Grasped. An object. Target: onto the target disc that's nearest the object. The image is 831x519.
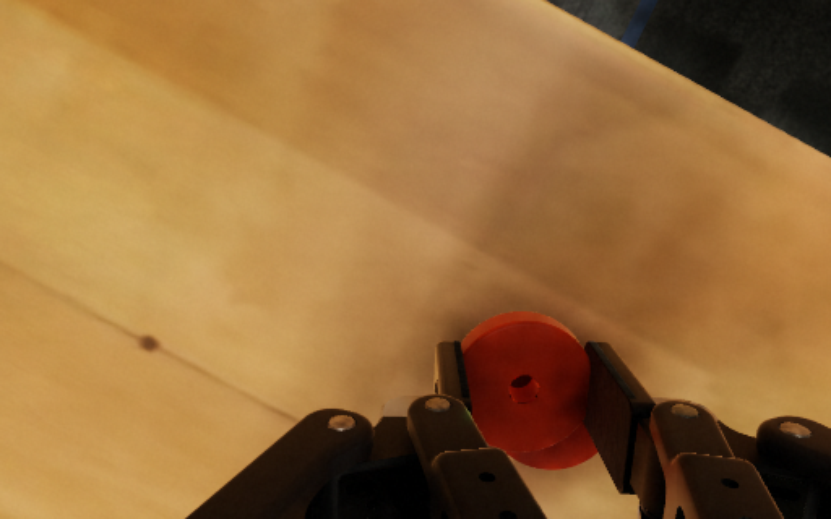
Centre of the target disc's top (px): x=551, y=412
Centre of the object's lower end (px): x=518, y=374
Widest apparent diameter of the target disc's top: 132 px
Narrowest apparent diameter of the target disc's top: 120 px
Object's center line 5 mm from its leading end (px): x=521, y=382
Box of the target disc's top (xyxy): [486, 351, 617, 471]
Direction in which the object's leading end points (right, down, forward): [0.00, -0.24, 0.97]
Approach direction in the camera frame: [0.10, -0.22, 0.97]
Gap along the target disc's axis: 0.005 m
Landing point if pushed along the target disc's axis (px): x=517, y=367
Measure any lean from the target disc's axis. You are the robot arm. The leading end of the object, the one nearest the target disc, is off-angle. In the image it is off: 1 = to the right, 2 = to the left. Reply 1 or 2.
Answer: 2
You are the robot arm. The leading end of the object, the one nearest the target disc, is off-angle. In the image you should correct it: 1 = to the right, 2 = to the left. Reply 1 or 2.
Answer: 1
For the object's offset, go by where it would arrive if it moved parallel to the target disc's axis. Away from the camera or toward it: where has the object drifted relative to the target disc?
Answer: Toward it
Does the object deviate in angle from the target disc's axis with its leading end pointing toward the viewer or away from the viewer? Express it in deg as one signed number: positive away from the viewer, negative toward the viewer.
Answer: -2.2
